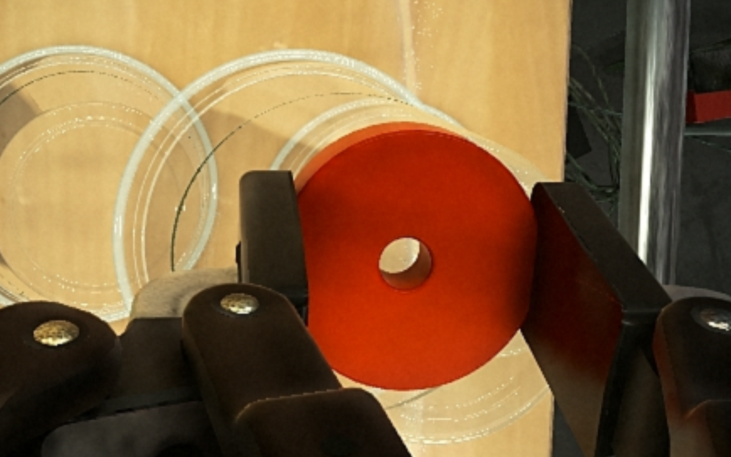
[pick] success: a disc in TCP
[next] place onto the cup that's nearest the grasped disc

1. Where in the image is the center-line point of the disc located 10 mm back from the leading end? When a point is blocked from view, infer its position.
(410, 264)
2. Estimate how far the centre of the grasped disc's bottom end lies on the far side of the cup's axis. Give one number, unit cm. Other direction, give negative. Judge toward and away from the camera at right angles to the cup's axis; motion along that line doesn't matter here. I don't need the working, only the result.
-1.6
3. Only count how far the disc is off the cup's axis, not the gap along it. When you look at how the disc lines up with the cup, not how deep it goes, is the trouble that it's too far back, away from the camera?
No
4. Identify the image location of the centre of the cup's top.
(442, 290)
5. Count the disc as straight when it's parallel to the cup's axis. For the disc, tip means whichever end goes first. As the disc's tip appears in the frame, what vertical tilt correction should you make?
Tip tilted down
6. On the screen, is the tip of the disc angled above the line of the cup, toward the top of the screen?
Yes
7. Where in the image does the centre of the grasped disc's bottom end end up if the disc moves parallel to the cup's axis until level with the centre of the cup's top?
(360, 236)
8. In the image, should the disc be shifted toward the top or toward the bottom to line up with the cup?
Toward the bottom
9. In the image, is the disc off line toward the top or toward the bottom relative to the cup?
Toward the top
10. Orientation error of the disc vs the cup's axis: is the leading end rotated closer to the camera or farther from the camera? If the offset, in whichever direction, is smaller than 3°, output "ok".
Farther
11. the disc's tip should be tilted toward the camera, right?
yes
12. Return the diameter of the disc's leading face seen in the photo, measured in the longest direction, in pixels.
255
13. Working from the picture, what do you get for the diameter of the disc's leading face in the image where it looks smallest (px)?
243
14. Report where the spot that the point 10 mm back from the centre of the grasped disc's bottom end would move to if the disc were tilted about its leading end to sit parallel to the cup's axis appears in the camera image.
(421, 254)
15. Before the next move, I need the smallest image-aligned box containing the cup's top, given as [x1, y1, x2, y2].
[321, 166, 556, 413]
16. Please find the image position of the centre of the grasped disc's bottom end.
(398, 247)
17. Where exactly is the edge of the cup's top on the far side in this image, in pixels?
(550, 327)
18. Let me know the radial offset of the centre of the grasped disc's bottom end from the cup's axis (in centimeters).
1.7
